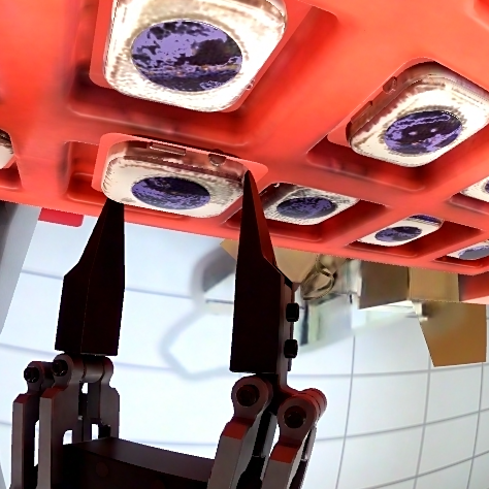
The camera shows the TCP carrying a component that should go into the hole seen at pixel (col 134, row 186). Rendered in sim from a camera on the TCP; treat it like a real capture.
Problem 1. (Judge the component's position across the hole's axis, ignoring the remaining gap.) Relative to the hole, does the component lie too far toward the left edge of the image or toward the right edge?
It lies too far toward the right edge.

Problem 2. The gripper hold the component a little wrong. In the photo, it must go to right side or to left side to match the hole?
Left side

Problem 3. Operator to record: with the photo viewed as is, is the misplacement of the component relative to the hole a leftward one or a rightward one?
Rightward

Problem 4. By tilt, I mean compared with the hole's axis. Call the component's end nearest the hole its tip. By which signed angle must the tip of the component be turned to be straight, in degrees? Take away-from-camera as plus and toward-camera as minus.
-2°

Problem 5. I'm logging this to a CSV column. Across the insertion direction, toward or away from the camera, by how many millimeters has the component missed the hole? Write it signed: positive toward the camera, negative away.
23.8
